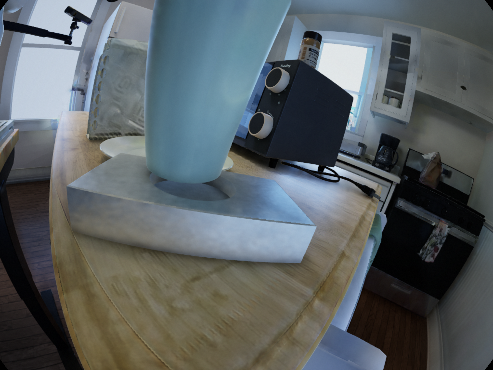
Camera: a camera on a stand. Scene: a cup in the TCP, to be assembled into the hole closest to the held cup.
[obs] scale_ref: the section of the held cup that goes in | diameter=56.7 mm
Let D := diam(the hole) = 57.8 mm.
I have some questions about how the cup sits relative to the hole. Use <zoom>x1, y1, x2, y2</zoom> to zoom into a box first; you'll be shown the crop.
<zoom>20, 0, 320, 300</zoom>
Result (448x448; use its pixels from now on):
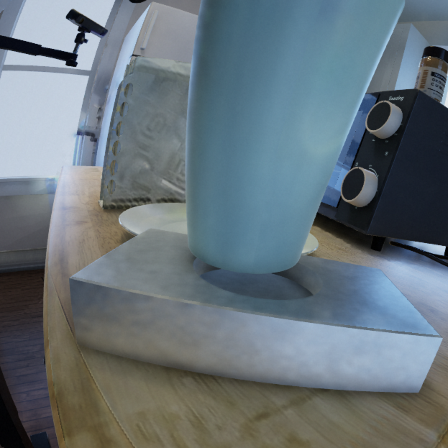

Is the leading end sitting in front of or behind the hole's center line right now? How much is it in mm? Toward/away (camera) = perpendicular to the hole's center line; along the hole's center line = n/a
Behind, 15 mm

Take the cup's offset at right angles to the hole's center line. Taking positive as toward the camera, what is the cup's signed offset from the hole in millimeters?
-15 mm

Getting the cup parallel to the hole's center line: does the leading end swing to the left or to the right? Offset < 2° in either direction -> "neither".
neither

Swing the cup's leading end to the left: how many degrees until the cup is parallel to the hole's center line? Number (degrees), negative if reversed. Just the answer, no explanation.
1

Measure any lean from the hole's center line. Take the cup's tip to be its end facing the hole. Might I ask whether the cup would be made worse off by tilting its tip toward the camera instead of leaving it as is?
No

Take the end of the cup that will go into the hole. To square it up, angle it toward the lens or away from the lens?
Toward the lens
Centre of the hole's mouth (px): (258, 270)
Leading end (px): (244, 248)
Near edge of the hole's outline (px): (256, 297)
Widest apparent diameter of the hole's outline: 131 px
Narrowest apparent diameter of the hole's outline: 46 px
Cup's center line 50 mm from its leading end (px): (262, 143)
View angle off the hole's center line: 71°
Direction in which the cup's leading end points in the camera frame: [-0.24, 0.88, 0.40]
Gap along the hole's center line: 4 mm
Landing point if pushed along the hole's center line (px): (242, 257)
